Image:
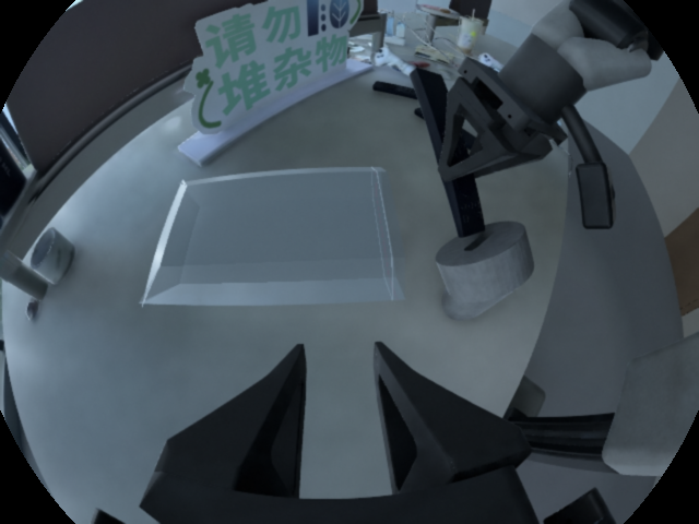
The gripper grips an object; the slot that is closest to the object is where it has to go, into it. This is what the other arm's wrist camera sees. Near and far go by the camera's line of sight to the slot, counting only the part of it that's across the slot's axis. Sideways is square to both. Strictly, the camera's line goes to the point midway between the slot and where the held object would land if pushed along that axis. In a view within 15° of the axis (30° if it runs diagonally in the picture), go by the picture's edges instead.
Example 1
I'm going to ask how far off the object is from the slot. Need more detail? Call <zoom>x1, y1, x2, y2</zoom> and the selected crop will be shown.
<zoom>340, 90, 540, 290</zoom>
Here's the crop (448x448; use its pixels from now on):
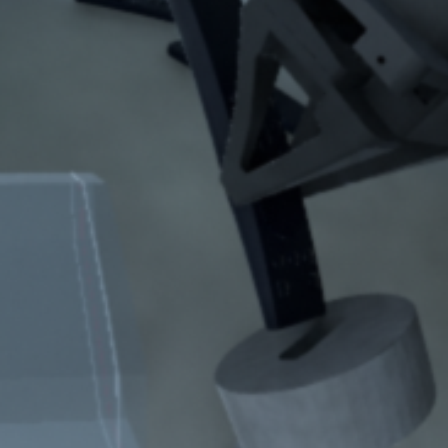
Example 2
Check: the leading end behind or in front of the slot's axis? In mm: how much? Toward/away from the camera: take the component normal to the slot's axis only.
Can't tell exactly from this view: somewhere between 5.0 mm in front and 9.0 mm behind. A closer look or another angle would help.
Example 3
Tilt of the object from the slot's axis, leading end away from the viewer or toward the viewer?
Toward
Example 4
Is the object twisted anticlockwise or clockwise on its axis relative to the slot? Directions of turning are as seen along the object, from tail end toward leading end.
Anticlockwise
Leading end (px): (296, 323)
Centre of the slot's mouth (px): (312, 337)
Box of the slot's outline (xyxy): [279, 316, 344, 360]
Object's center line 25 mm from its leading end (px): (284, 264)
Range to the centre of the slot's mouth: 25.1 cm
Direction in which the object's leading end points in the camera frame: [0.22, 0.97, 0.10]
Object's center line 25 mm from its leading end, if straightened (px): (275, 268)
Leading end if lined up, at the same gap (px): (307, 323)
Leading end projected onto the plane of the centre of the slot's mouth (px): (301, 336)
